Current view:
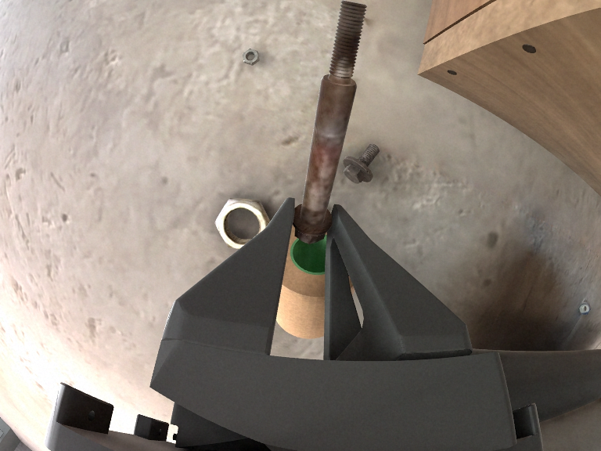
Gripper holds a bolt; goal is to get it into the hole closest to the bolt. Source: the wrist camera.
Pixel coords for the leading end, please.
(309, 232)
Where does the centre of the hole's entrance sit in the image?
(316, 252)
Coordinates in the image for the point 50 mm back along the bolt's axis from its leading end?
(329, 134)
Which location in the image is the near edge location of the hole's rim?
(314, 272)
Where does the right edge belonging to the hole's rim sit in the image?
(339, 255)
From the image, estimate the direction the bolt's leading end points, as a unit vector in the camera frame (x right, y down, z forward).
[-0.10, 0.63, 0.77]
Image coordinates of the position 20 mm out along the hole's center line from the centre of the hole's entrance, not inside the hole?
(320, 225)
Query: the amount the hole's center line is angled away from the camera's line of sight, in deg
36 degrees
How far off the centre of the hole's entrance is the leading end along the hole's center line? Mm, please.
14.1 mm
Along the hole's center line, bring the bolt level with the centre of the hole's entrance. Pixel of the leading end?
(307, 250)
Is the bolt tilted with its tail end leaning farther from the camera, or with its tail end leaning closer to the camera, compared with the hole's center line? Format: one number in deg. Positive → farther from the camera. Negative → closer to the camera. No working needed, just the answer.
-1
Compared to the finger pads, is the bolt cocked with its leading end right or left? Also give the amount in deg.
right, 2 degrees
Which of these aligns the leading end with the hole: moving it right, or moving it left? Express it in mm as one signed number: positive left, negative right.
-4.3
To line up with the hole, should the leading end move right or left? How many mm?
right, 4.3 mm
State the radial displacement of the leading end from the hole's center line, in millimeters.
4.4 mm
